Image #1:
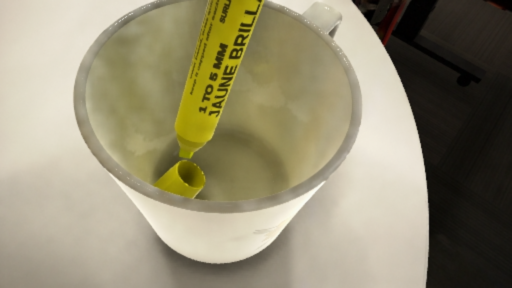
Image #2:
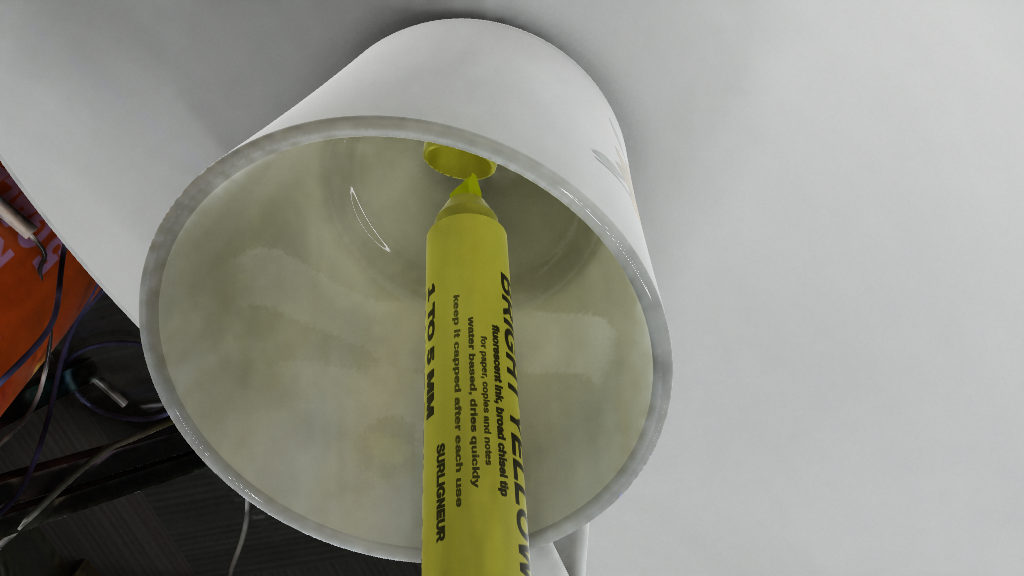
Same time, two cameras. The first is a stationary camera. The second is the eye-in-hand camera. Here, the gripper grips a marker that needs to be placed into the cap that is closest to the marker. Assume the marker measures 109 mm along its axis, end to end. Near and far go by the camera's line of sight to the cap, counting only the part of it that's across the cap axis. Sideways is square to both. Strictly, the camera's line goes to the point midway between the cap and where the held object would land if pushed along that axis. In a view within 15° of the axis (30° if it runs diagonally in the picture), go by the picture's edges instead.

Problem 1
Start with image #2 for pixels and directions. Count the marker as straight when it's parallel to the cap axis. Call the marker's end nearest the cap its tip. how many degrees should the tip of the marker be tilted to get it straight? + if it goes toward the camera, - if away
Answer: +17.7°
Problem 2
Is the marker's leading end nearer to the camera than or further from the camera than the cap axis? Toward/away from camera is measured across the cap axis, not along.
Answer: nearer
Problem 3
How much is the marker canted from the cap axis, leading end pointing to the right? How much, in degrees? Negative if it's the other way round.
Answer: -10.3
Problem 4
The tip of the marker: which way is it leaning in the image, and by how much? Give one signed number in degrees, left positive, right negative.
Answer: 10.3°
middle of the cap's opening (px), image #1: [191, 174]
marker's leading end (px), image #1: [183, 158]
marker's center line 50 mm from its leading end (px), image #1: [216, 54]
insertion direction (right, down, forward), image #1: [-0.65, 0.60, 0.46]
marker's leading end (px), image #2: [467, 177]
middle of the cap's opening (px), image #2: [458, 163]
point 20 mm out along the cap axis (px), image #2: [440, 247]
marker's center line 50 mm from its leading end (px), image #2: [473, 387]
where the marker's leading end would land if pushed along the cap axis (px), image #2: [473, 148]
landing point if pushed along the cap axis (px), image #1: [174, 167]
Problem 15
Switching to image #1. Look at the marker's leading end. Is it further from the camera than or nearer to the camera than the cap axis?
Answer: nearer
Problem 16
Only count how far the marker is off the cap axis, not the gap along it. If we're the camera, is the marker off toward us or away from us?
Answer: toward us
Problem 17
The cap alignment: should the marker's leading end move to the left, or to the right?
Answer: right
